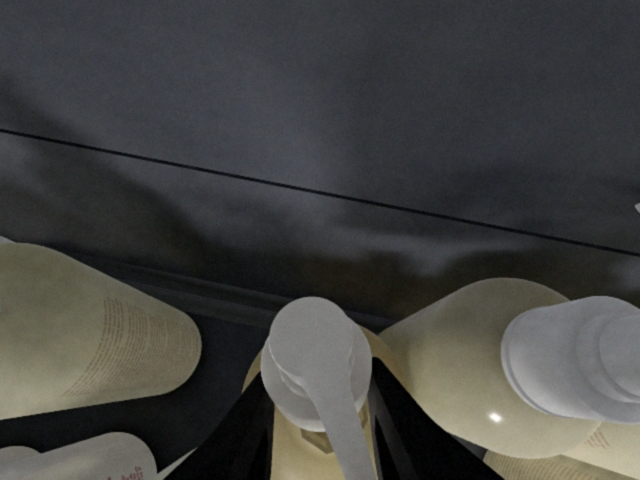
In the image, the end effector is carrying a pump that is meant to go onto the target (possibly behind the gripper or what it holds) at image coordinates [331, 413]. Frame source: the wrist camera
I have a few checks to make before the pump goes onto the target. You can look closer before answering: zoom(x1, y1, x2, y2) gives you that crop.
zoom(200, 220, 460, 480)
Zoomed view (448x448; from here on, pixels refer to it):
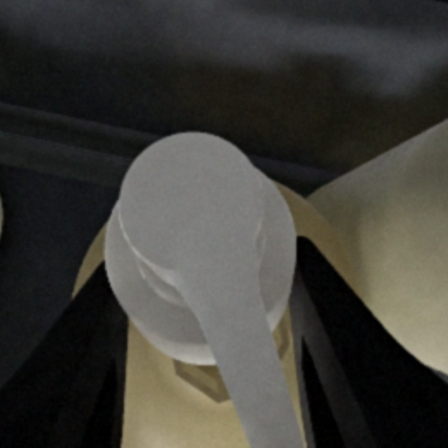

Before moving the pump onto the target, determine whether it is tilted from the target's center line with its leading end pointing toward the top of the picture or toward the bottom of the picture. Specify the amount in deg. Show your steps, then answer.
Leading end at x=206, y=270
30 mm back along its center line: x=195, y=221
If it were straight, that would be at x=213, y=274
The difference has a component of 53.1 px toward the top of the picture
At about 7.89 px/mm, that's 53.1 / 7.89 = 6.7 mm
Its rear end leans asin(6.7 / 30) = 13° that way, so its leading end points toward the bottom of the picture
So: 13° down

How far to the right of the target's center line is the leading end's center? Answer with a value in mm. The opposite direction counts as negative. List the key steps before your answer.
Leading end at x=206, y=270, target at x=227, y=332
Gap along the axis ≈ 15.8 mm
Pushed straight on, it lands at x=204, y=269
Its miss has a component of 22.9 px left
Scale that way ≈ 5.15 px/mm
Offset = 22.9 / 5.15 = 4.4 mm
So: -4.4

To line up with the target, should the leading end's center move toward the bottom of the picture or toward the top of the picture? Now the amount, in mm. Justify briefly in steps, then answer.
Leading end at x=206, y=270, target at x=227, y=332
Gap along the axis ≈ 15.8 mm
Pushed straight on, it lands at x=204, y=269
Its miss has a component of 62.7 px toward the top of the picture
Scale that way ≈ 5.55 px/mm
Offset = 62.7 / 5.55 = 11.3 mm
So: 11.3 mm down

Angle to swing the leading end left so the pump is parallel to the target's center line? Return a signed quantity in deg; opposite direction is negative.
5

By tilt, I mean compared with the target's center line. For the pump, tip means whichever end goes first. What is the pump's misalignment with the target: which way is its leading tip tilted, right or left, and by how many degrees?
Right, 5 degrees

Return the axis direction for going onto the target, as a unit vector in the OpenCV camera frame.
[-0.03, 0.33, 0.94]
